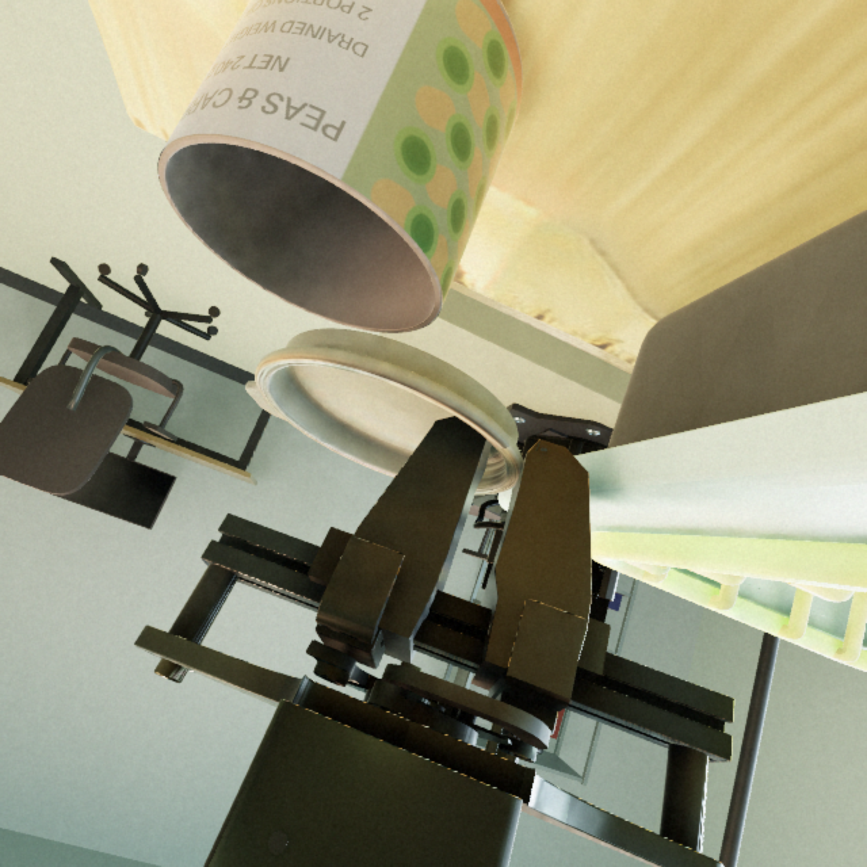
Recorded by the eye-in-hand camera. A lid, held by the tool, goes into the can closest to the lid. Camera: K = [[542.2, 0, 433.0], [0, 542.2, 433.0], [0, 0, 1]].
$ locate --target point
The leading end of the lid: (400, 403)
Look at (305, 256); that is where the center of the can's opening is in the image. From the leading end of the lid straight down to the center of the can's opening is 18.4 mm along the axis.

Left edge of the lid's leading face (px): (285, 348)
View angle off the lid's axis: 68°
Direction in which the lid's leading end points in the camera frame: [0.33, -0.87, 0.35]
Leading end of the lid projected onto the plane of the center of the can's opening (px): (426, 336)
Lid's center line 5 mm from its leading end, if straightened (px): (392, 422)
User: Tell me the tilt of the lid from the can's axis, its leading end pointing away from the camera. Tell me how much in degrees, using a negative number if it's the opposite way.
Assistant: 7
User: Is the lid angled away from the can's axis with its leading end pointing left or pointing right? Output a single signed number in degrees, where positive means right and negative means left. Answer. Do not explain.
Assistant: 2
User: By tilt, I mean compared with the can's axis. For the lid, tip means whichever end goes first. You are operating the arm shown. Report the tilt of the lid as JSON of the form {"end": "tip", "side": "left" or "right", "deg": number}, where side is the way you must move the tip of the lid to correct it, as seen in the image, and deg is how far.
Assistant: {"end": "tip", "side": "left", "deg": 2}
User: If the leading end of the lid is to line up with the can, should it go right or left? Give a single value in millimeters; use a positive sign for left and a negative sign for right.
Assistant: 32.3
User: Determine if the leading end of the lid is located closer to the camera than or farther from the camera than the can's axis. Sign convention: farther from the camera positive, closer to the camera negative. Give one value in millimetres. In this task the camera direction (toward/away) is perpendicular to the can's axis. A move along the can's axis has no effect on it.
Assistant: 11.2
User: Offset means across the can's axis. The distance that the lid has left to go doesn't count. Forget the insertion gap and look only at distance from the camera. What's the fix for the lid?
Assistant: Move it toward the camera.
